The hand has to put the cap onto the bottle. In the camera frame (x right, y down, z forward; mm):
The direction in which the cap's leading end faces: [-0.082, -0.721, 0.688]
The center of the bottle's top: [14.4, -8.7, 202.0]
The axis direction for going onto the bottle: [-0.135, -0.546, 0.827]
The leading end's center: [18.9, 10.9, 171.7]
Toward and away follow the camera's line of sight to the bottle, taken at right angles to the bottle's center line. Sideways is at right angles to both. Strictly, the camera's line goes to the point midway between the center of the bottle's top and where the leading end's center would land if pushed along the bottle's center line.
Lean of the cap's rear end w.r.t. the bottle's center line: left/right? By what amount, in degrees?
Left, 7°
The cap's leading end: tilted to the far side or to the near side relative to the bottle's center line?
Near side
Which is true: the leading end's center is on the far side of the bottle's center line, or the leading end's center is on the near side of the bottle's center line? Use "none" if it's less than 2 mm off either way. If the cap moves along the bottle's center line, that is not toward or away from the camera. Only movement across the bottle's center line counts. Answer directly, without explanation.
none
